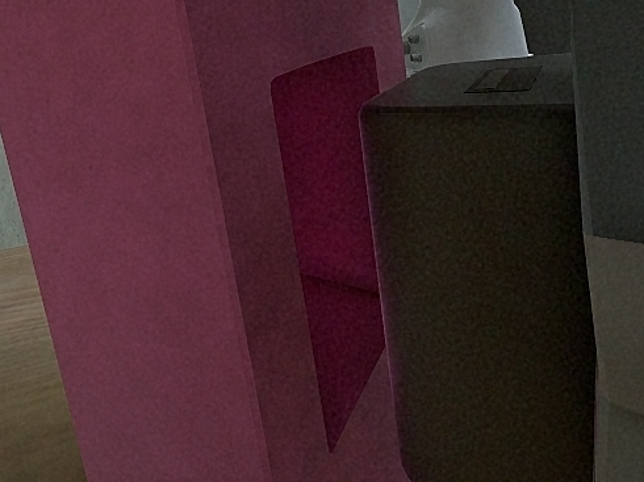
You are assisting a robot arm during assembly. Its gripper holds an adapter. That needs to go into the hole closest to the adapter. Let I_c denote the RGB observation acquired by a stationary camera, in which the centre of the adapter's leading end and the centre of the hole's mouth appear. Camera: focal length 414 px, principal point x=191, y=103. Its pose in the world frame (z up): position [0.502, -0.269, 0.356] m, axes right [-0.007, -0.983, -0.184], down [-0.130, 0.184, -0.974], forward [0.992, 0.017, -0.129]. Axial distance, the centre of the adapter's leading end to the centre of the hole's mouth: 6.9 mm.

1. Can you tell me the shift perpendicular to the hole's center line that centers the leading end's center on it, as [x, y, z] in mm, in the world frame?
[0.7, -0.6, 2.2]

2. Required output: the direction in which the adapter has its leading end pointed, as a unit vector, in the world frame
[0.69, 0.72, 0.02]

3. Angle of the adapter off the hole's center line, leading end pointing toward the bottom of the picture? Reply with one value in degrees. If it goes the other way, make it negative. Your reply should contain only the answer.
-2

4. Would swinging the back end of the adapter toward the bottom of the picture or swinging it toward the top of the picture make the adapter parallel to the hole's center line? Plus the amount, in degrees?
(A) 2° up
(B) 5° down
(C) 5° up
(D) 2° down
A

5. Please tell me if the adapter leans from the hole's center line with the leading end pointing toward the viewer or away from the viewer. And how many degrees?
away, 1°

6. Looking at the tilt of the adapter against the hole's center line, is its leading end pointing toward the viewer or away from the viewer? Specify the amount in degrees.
away, 1°

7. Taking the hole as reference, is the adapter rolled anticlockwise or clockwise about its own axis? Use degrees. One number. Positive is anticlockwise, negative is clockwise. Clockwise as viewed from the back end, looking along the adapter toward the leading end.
0

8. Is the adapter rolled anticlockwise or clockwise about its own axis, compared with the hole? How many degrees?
0°

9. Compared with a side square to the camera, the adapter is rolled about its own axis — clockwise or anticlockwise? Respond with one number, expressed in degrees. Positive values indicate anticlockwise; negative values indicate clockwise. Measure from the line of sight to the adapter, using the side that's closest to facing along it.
30

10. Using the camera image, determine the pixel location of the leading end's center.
x=408, y=244

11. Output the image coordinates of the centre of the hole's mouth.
x=354, y=218

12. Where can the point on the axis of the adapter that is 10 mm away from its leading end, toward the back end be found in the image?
x=503, y=263

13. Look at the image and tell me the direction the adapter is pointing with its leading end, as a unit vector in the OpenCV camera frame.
[-0.71, 0.03, 0.70]

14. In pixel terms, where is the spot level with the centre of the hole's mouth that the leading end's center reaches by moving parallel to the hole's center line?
x=354, y=235
